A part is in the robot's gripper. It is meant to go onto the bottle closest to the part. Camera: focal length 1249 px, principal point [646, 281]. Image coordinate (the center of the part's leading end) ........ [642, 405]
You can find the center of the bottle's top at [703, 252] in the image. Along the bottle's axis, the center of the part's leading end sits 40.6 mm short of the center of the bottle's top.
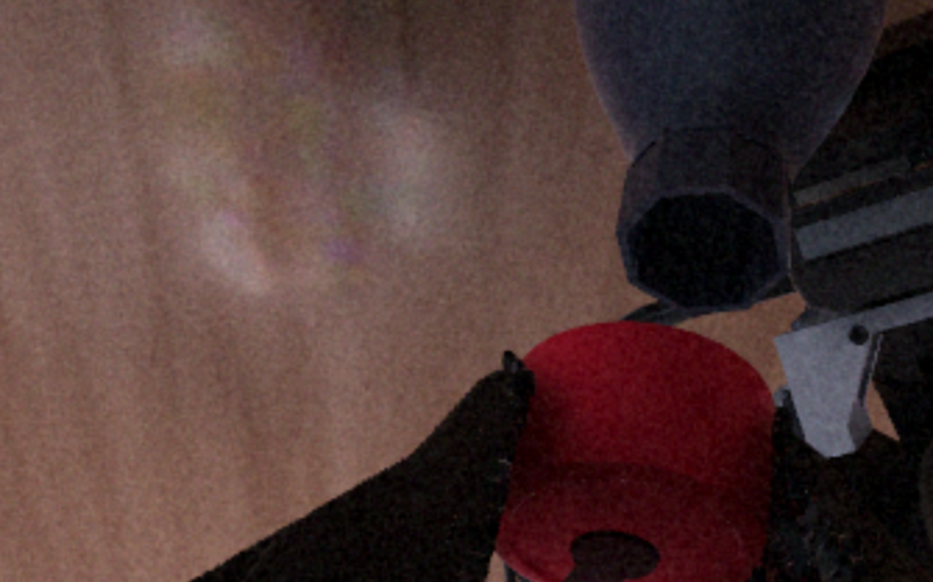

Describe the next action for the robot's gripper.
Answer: Swing the part's rear end 6° toward the camera, pivoting on its leading end. Shift the part 6 mm right and 10 mm away from the camera. Then guide it straight on.
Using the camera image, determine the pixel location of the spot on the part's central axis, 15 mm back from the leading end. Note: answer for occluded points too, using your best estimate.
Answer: [628, 514]
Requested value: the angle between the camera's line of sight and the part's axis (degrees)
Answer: 54°
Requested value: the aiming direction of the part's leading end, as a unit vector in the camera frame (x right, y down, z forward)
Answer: [0.10, -0.74, 0.66]
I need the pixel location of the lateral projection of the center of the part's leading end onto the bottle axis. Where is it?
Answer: [682, 464]
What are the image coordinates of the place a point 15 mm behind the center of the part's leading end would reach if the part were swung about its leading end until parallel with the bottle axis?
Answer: [628, 506]
